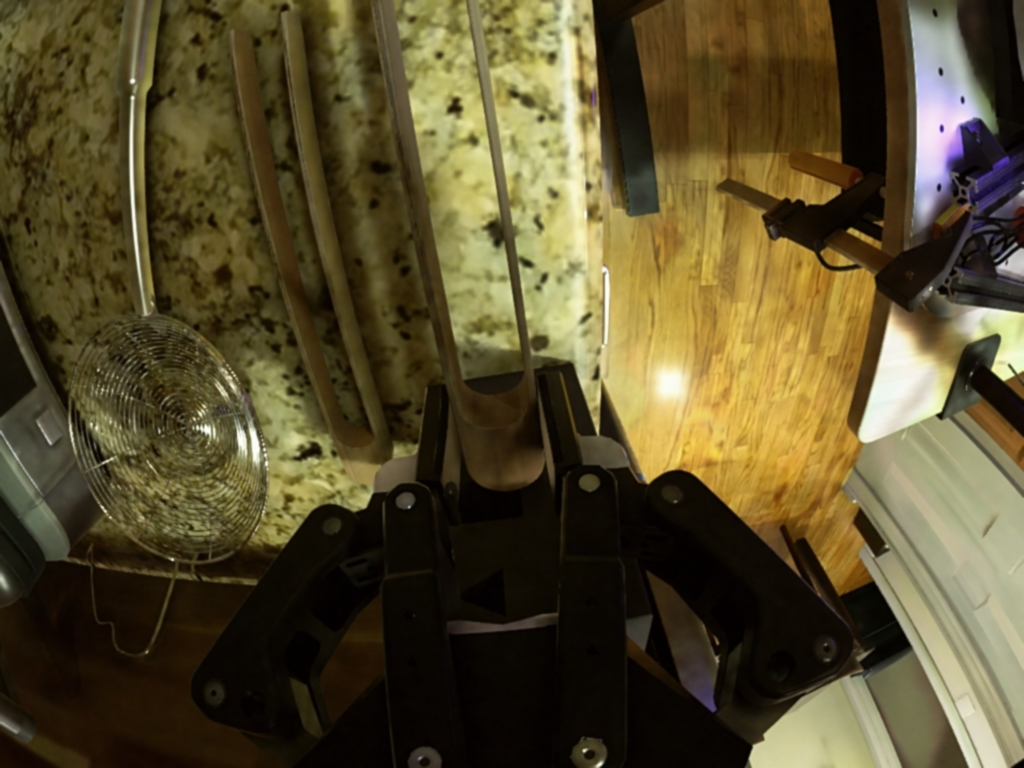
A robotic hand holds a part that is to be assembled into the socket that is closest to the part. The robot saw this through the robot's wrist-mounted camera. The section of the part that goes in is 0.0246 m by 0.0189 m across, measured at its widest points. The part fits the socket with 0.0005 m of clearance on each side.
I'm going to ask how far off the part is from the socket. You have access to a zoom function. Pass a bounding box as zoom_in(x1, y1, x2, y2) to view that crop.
zoom_in(380, 260, 710, 590)
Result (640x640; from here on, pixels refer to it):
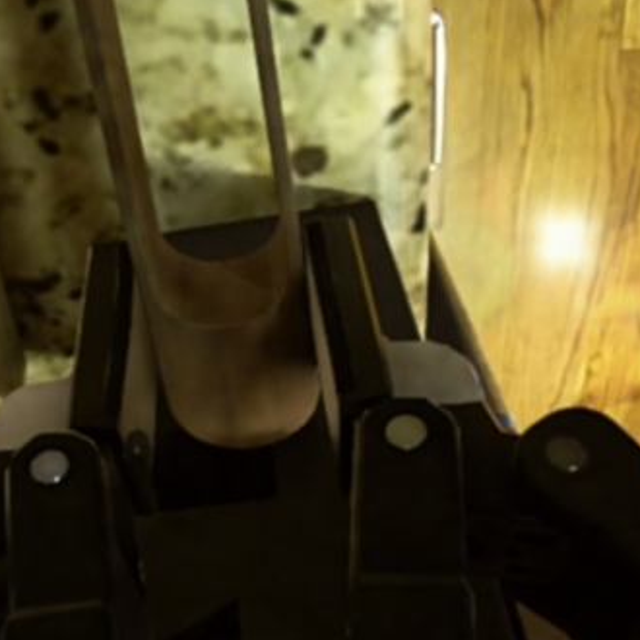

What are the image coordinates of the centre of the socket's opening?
[202, 465]

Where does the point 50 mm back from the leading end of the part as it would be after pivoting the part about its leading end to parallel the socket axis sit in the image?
[200, 165]

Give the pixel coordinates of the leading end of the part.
[250, 412]

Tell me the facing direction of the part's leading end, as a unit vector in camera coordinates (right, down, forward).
[0.13, 0.84, 0.53]

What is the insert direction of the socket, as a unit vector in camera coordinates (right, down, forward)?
[0.14, 0.82, 0.55]

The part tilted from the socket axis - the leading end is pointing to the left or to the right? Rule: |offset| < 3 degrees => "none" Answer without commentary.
none

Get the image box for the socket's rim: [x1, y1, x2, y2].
[131, 416, 277, 515]

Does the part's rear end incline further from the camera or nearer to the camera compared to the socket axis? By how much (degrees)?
further, 1 degree

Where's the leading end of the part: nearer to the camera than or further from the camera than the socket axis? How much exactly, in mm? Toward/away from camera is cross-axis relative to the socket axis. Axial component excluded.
further, 3 mm

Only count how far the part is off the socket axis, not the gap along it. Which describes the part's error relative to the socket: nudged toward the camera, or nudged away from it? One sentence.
It's nudged away from the camera.

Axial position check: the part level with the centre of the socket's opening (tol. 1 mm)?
no

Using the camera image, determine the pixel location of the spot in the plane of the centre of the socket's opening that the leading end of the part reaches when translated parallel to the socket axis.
[256, 441]

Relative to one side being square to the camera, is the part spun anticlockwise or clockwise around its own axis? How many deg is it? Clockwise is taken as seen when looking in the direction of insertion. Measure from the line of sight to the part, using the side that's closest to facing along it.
clockwise, 5 degrees

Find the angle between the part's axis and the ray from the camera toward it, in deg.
47 degrees

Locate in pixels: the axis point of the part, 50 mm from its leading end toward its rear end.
[204, 160]

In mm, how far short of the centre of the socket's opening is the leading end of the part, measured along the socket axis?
8 mm
